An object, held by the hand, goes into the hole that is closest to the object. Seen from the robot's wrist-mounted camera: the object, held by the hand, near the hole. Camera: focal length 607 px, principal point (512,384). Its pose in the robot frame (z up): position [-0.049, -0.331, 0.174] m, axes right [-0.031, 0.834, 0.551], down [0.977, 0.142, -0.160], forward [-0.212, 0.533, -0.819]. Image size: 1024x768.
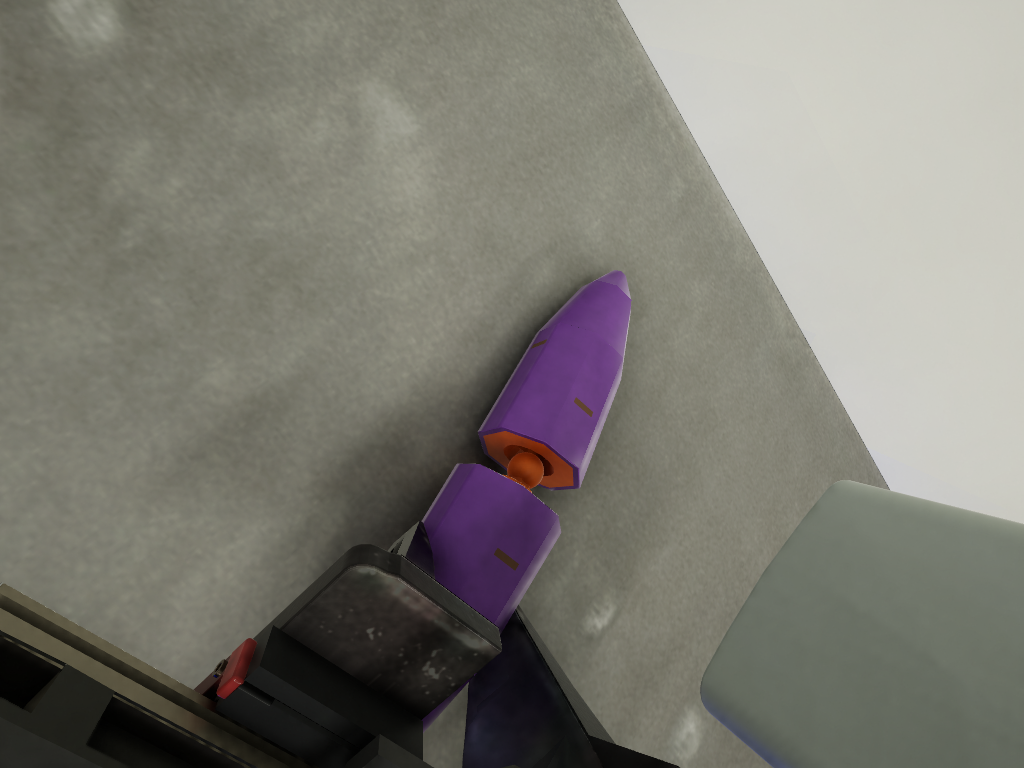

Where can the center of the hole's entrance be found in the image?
(528,460)
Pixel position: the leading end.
(534,455)
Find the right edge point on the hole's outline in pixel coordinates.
(552,472)
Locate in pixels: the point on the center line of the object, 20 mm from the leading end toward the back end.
(500,511)
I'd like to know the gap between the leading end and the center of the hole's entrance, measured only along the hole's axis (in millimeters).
0.6
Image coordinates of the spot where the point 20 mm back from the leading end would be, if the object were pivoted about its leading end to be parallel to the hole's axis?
(506,513)
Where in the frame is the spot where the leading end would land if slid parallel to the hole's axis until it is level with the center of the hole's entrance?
(535,454)
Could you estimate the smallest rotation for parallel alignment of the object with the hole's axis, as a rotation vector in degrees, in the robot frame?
[-3, -5, 2]
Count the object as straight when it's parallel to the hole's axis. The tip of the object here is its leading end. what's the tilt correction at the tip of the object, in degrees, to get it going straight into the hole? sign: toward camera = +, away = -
-4°
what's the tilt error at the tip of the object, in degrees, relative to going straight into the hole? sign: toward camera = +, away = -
+4°
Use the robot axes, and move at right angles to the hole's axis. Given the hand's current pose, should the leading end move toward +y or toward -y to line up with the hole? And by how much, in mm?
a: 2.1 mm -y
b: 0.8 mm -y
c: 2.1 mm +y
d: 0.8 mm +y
c
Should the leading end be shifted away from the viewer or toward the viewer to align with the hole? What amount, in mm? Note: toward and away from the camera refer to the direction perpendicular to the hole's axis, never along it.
6.9 mm away
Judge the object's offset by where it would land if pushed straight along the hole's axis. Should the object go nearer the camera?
No
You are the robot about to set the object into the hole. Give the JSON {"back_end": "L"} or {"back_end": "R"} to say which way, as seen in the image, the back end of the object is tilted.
{"back_end": "L"}
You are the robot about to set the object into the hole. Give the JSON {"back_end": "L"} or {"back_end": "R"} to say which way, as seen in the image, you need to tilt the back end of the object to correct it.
{"back_end": "R"}
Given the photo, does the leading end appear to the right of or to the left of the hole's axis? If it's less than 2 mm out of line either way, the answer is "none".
none
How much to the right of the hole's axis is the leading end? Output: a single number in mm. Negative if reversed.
1.0
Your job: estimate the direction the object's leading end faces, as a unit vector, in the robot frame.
[-0.85, 0.53, 0.08]
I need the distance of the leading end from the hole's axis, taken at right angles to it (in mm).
6.9
